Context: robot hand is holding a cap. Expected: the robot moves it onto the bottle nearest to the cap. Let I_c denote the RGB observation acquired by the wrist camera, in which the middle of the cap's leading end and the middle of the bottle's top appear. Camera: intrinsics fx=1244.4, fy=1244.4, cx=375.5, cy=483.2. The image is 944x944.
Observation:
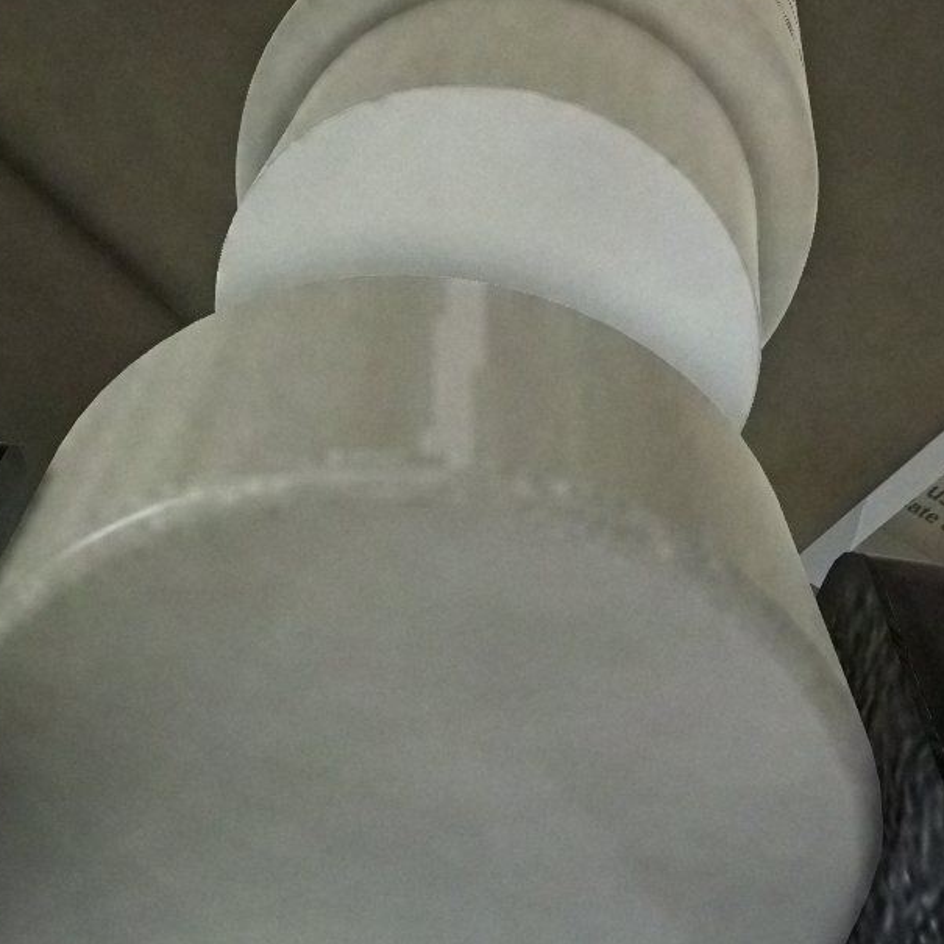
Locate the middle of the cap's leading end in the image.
(406, 637)
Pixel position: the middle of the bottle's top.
(478, 358)
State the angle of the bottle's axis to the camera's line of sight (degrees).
34°
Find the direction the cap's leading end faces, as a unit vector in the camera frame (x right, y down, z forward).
[0.05, -0.53, 0.85]
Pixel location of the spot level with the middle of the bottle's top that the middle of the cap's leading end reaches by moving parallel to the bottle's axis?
(472, 386)
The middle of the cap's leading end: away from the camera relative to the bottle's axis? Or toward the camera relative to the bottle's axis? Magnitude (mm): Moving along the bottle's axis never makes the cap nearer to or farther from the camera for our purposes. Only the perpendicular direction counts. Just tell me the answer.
away, 2.6 mm
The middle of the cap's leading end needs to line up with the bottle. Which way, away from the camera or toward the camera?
toward
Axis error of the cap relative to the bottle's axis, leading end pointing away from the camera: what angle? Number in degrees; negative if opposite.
8
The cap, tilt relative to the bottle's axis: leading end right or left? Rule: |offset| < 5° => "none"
left
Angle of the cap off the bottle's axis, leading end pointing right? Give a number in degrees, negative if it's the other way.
-7
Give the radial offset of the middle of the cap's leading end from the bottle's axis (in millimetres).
2.6 mm
